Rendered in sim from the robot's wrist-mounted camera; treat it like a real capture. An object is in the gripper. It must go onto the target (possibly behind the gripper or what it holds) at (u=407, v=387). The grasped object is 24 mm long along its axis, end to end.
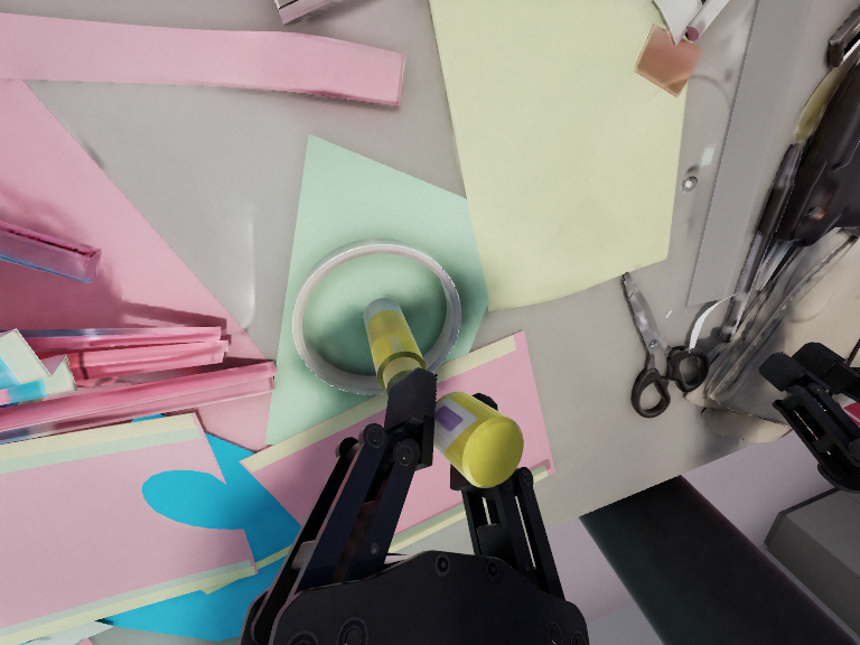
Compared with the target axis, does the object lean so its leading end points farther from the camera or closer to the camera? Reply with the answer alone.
Farther
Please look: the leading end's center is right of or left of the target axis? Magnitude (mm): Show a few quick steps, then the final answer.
Leading end at x=453, y=421, target at x=407, y=387
Gap along the axis ≈ 25.5 mm
Pushed straight on, it lands at x=433, y=377
Its miss has a component of 28.1 px right
Scale that way ≈ 2.56 px/mm
Offset = 28.1 / 2.56 = 11.0 mm
Answer: 11.0 mm right
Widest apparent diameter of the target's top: 42 px
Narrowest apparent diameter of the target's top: 33 px
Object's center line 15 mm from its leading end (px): x=478, y=440
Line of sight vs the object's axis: 38 degrees
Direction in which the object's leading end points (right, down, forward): [-0.44, -0.14, 0.89]
